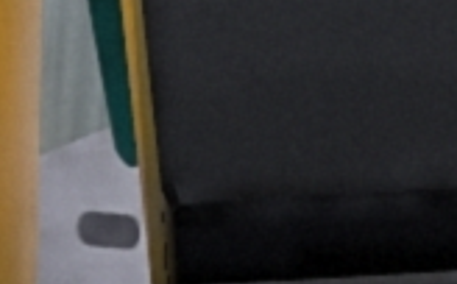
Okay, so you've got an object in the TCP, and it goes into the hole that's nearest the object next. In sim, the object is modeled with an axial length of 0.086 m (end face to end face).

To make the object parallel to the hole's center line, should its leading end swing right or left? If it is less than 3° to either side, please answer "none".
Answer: left
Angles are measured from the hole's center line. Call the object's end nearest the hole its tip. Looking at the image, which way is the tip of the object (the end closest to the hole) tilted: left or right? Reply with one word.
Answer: right
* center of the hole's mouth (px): [109, 230]
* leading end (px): [133, 161]
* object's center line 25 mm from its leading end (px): [115, 14]
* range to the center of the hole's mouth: 17.7 cm
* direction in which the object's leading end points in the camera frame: [0.07, 0.69, 0.72]
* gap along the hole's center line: 14.6 mm
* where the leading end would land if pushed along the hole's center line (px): [108, 229]
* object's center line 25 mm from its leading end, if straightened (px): [185, 20]
